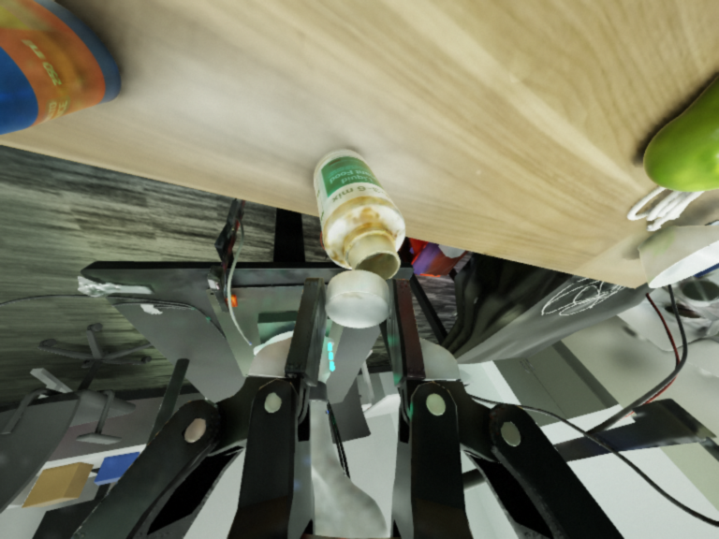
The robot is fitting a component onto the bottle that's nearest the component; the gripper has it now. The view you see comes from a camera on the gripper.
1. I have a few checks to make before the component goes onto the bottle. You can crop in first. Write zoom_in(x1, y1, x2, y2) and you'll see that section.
zoom_in(300, 200, 430, 330)
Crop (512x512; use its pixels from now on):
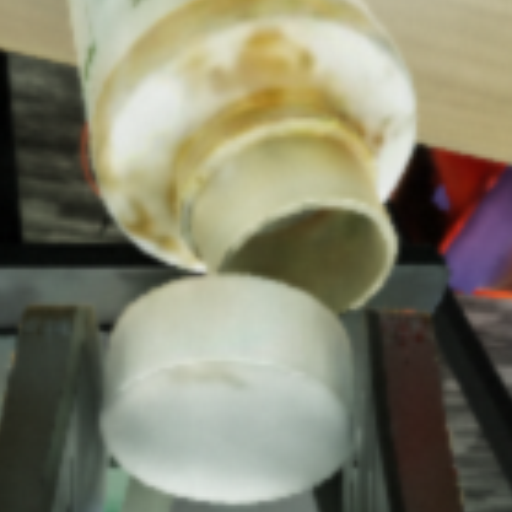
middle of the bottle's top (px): x=307, y=272
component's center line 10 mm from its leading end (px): x=227, y=431
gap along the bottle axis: 4.4 mm
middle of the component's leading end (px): x=230, y=355

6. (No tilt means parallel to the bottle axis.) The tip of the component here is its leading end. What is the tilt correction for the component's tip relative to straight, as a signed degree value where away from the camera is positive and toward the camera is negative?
-5°
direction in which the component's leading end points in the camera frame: [0.03, -0.71, 0.70]

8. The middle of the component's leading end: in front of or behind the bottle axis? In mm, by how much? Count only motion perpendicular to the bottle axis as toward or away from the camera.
behind, 4.2 mm

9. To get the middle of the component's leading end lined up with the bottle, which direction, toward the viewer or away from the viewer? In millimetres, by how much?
toward, 4.2 mm

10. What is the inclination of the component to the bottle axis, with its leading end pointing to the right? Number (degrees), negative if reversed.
14

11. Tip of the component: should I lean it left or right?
Left.
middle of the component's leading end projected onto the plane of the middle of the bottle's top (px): x=221, y=326
